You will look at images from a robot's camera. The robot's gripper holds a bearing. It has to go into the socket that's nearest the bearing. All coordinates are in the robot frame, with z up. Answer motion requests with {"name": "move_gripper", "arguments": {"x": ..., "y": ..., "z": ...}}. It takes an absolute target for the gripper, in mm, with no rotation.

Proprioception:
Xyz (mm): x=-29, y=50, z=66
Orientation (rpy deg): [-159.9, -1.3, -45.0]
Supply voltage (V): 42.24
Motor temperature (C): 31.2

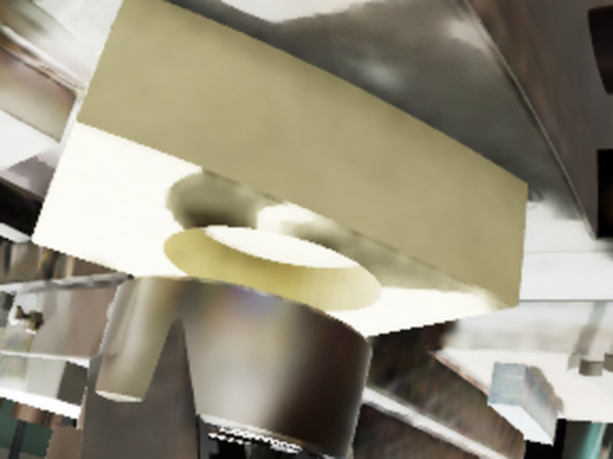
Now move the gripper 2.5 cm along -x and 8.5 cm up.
{"name": "move_gripper", "arguments": {"x": -54, "y": 50, "z": 151}}
